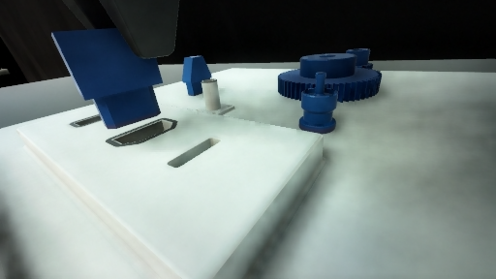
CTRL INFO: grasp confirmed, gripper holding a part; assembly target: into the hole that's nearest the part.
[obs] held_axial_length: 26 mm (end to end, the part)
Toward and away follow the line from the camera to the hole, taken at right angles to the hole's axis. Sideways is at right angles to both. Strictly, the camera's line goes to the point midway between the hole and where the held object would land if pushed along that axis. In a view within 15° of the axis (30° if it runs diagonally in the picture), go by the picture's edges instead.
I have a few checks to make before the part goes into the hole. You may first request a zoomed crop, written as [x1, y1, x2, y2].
[60, 40, 230, 210]
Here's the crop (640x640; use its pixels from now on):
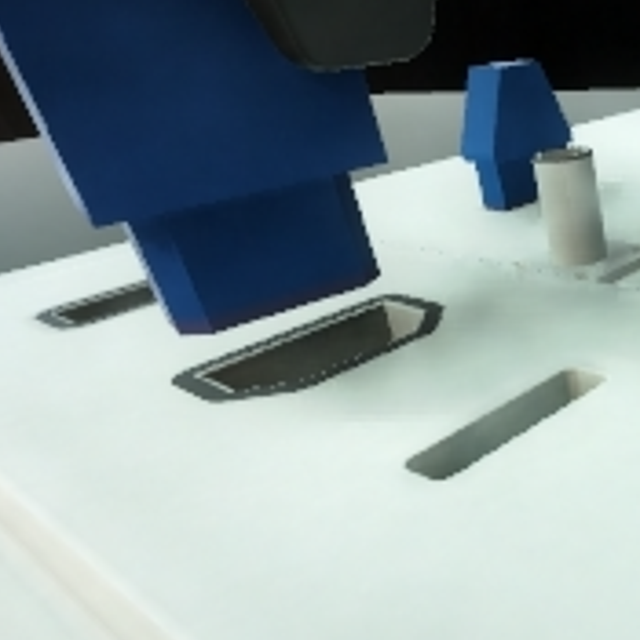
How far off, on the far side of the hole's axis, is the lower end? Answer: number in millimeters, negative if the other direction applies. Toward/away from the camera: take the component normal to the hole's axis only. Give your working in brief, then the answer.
Lower end at (281, 298), hole at (328, 343)
Gap along the axis ≈ 5.5 mm
Pushed straight in, it lands at (301, 354)
Its miss has a component of 3.2 px towards the camera
Scale that way ≈ 3.7 px/mm
Offset = 3.2 / 3.7 = 0.9 mm
Answer: -0.9
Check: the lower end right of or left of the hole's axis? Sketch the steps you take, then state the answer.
Lower end at (281, 298), hole at (328, 343)
Gap along the axis ≈ 5.5 mm
Pushed straight in, it lands at (301, 354)
Its miss has a component of 29.4 px left
Scale that way ≈ 11.97 px/mm
Offset = 29.4 / 11.97 = 2.5 mm
Answer: Left
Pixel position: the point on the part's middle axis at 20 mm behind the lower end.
(188, 57)
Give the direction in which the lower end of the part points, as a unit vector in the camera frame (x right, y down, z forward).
[0.10, 0.88, 0.46]
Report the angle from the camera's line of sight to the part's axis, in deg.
74°
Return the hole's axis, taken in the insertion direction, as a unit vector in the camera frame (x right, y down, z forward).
[0.08, 0.89, 0.45]
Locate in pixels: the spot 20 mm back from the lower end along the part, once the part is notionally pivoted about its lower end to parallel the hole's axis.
(194, 56)
